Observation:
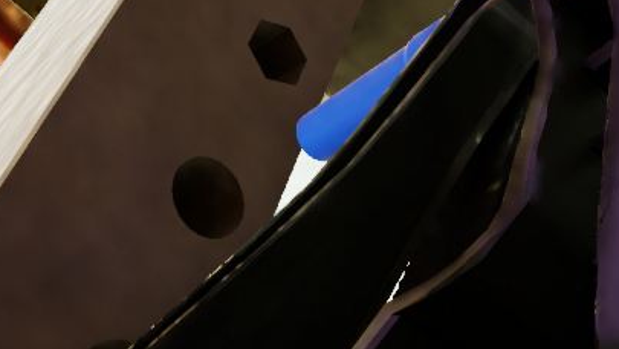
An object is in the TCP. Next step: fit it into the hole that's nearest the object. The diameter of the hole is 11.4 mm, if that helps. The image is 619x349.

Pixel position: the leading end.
[315, 138]
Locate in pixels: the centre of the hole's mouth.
[209, 197]
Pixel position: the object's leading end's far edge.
[331, 130]
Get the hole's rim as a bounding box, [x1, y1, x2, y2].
[172, 156, 244, 238]
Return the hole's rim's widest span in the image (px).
86
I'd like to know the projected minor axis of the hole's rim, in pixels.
67
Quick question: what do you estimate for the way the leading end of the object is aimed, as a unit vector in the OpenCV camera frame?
[-0.68, 0.41, 0.61]
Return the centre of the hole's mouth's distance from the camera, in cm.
14.1 cm
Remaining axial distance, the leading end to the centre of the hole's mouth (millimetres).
21 mm
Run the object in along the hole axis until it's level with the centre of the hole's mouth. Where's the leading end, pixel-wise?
[215, 189]
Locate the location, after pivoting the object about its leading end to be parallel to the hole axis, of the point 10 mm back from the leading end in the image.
[370, 110]
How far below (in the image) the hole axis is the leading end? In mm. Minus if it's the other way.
0
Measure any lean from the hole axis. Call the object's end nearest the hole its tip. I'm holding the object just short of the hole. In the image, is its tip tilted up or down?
Down
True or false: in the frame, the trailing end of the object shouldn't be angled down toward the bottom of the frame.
False
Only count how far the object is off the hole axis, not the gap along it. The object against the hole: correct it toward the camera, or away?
toward the camera
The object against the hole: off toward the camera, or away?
away
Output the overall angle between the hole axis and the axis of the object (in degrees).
4
